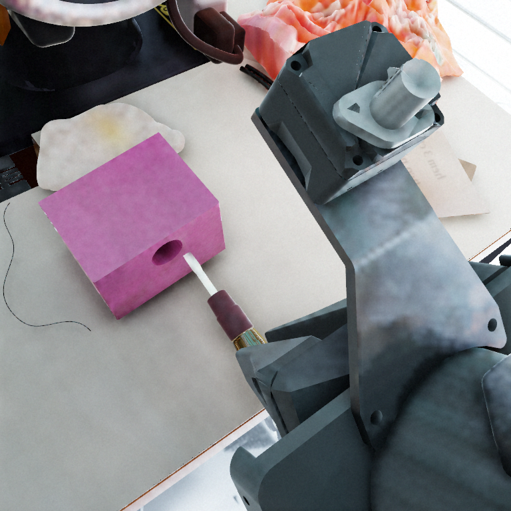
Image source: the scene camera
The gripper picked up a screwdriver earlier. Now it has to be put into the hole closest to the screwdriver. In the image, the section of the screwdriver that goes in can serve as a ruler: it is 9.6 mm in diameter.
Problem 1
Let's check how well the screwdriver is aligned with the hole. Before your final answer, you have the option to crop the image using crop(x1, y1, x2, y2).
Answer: crop(130, 220, 240, 330)
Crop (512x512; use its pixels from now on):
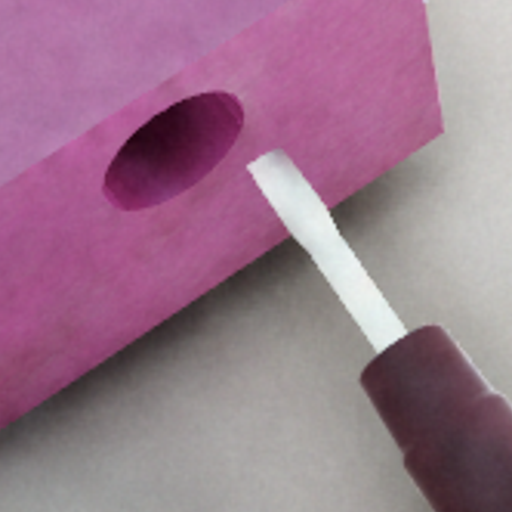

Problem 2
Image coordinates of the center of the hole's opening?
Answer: (174,151)

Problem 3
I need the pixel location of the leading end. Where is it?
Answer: (264,156)

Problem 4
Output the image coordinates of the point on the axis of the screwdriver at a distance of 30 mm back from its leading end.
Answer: (448,422)

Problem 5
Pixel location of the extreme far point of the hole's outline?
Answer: (198,181)

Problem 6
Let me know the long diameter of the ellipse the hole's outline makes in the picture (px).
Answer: 168 px

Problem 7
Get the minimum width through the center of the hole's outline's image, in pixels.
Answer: 79 px

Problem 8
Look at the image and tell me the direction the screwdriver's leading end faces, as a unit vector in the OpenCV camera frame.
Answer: [-0.57, -0.79, 0.23]

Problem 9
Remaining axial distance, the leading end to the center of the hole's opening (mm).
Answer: 2.2 mm

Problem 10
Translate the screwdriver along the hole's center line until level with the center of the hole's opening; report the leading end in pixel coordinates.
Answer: (250,139)

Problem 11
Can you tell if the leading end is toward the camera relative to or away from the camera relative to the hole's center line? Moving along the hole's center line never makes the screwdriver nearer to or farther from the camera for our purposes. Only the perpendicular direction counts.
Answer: Away

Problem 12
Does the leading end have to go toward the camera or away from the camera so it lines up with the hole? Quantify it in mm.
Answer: Toward, 7.2 mm

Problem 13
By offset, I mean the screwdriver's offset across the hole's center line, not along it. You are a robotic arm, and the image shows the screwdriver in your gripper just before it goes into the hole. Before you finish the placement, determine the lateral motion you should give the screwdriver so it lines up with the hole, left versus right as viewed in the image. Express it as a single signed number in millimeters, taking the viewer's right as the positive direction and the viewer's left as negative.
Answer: -6.1 mm

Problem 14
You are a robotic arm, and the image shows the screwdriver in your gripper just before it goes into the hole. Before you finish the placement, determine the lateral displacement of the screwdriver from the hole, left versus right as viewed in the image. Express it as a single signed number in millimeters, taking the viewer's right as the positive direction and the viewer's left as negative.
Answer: +6.1 mm

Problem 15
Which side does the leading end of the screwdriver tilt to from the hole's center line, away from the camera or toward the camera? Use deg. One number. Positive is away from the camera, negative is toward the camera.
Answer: -9

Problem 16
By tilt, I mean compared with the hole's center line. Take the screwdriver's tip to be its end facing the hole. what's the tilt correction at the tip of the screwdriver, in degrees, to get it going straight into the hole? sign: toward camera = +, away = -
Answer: -9°
